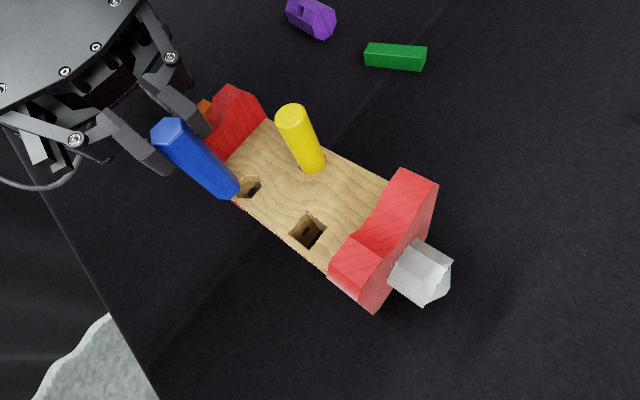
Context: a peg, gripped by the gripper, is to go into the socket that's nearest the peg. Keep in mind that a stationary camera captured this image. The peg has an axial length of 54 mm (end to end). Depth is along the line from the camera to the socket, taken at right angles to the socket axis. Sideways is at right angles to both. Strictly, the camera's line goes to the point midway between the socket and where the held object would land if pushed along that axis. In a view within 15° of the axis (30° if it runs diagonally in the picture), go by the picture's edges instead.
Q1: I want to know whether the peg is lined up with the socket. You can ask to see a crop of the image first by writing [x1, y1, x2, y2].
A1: [130, 90, 300, 260]
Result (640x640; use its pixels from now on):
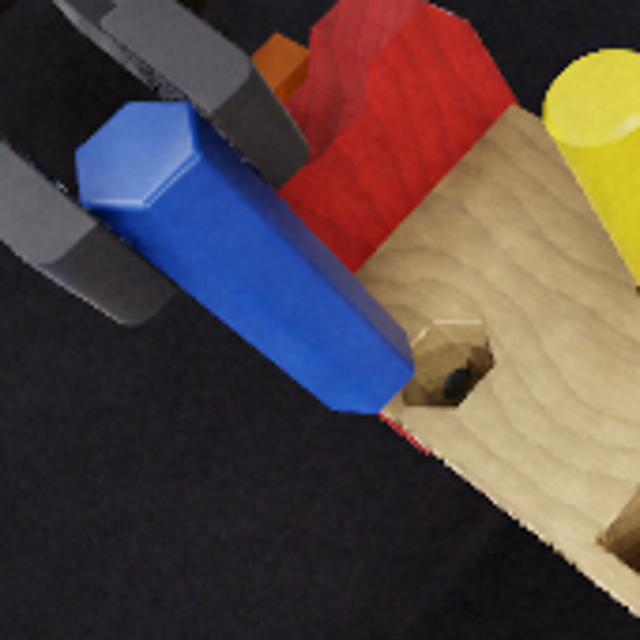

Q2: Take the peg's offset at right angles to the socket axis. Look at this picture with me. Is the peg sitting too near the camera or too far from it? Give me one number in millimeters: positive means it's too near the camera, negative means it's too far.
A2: -3.6 mm

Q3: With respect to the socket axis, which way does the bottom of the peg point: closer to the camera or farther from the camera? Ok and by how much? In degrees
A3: 4 degrees farther

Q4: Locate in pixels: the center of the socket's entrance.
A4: (443, 364)

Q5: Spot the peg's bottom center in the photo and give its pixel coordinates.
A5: (369, 370)

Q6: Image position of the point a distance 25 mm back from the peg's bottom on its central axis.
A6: (280, 287)

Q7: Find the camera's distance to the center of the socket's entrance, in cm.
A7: 17.4 cm

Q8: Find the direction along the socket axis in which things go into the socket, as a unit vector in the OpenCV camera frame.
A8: [0.26, 0.43, 0.86]

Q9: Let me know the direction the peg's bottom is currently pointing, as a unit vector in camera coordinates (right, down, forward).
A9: [0.18, 0.41, 0.89]

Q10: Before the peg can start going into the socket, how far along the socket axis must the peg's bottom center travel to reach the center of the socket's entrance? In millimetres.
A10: 7.0 mm

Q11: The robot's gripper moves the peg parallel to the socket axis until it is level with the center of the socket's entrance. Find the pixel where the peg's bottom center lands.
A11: (393, 391)

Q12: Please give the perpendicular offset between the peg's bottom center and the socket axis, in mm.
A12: 9.3
